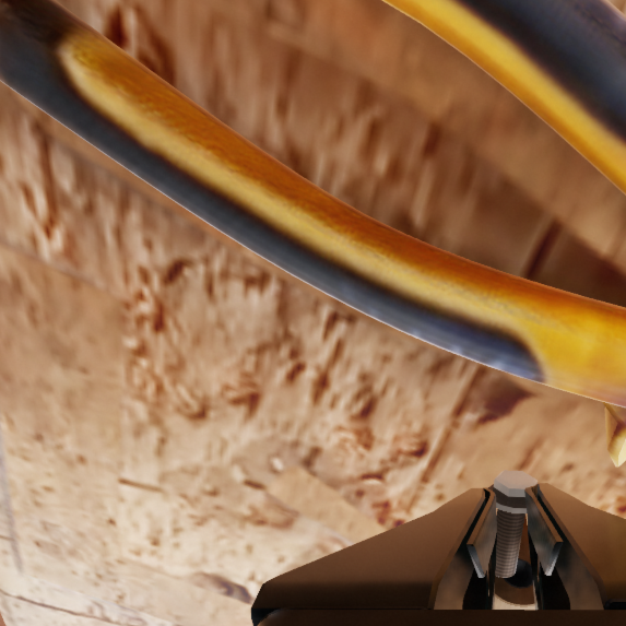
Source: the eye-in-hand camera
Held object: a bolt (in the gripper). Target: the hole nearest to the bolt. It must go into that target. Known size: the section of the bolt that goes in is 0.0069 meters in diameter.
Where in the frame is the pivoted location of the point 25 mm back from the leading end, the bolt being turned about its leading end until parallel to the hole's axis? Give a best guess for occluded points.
[518, 504]
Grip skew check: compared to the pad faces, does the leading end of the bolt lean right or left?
left
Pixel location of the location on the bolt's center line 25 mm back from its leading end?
[515, 482]
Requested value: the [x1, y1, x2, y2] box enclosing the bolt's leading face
[488, 563, 515, 579]
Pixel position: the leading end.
[501, 571]
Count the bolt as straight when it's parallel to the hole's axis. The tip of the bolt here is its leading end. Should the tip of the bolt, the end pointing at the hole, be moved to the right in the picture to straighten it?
No
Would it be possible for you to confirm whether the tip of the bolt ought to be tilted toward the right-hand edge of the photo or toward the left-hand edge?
It ought to be tilted toward the left-hand edge.
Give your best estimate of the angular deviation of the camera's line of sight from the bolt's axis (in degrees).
56°
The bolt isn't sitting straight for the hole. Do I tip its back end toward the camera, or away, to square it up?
Toward
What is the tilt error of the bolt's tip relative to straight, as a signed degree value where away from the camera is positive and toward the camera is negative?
-18°
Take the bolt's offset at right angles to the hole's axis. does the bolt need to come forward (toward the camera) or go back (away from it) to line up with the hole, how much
back, 3 mm
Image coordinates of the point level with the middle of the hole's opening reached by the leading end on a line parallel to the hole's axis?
[500, 578]
